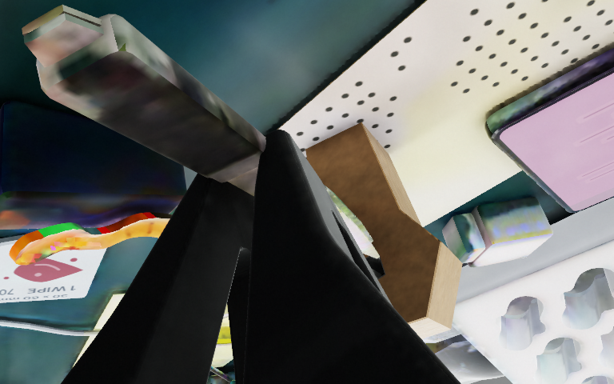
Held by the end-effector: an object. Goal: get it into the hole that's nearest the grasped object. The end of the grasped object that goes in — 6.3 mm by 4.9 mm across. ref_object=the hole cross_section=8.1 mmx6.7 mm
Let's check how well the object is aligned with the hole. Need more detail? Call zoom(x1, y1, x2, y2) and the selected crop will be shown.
zoom(310, 210, 430, 330)
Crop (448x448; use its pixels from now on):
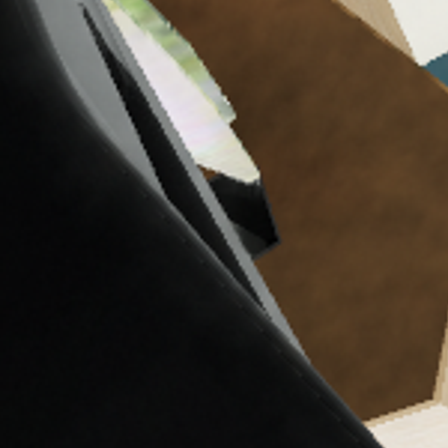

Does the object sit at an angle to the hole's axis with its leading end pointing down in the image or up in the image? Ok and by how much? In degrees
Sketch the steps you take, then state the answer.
Leading end at (240, 145)
20 mm back along its center line: (190, 112)
If it were straight, that would be at (151, 85)
The difference has a component of 30.8 px down in the image
At about 12.44 px/mm, that's 30.8 / 12.44 = 2.5 mm
Its rear end leans asin(2.5 / 20) = 7° that way, so its leading end points up in the image
Final answer: Up, 7 degrees

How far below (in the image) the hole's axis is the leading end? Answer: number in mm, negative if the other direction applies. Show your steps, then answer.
Leading end at (240, 145), hole at (233, 218)
Gap along the axis ≈ 9.1 mm
Pushed straight in, it lands at (275, 170)
Its miss has a component of 43.6 px up in the image
Scale that way ≈ 10.91 px/mm
Offset = 43.6 / 10.91 = 4.0 mm
Final answer: -4.0

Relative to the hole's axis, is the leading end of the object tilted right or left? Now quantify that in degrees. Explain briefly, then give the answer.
Leading end at (240, 145)
20 mm back along its center line: (190, 112)
If it were straight, that would be at (151, 85)
The difference has a component of 36.5 px right
At about 12.17 px/mm, that's 36.5 / 12.17 = 3.0 mm
Its rear end leans asin(3.0 / 20) = 9° that way, so its leading end points left
Final answer: Left, 9 degrees

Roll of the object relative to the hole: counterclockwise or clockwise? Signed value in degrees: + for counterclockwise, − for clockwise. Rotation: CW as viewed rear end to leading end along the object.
3
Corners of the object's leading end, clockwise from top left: (218, 115), (234, 108), (261, 176), (245, 183)
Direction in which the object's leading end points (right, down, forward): [0.30, 0.23, 0.93]
